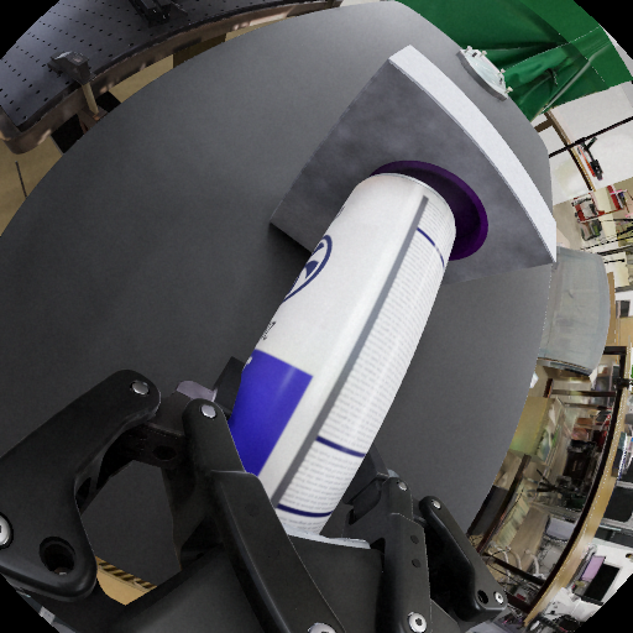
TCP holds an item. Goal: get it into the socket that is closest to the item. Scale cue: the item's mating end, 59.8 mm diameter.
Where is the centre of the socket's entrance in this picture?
(423, 216)
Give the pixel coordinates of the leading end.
(403, 216)
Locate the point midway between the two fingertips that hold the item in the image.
(290, 404)
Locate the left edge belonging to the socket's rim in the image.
(369, 191)
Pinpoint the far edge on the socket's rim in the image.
(407, 247)
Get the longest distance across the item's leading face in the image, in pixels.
107 px
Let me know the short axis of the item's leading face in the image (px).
70 px
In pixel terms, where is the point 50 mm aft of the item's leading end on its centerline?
(367, 290)
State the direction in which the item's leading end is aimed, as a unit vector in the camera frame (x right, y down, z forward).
[0.47, -0.84, 0.28]
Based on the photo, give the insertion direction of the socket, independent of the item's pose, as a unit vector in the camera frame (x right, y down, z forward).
[0.48, -0.83, 0.27]
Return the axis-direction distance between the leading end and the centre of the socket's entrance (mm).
3 mm
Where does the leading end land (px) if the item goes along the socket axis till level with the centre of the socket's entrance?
(405, 212)
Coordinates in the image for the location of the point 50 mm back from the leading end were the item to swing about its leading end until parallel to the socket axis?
(365, 289)
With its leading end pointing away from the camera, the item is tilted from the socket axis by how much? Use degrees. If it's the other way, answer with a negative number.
0
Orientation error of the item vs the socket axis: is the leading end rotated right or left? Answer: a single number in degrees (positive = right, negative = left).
-1
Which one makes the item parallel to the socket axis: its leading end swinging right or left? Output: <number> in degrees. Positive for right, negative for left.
1
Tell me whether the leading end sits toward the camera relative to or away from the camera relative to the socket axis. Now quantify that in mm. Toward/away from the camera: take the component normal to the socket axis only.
away, 3 mm
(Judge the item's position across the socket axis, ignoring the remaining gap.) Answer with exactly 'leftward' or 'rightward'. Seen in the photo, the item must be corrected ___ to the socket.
rightward
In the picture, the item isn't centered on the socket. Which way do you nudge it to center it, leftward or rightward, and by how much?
Rightward, 10 mm
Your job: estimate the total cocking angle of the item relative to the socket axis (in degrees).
1°
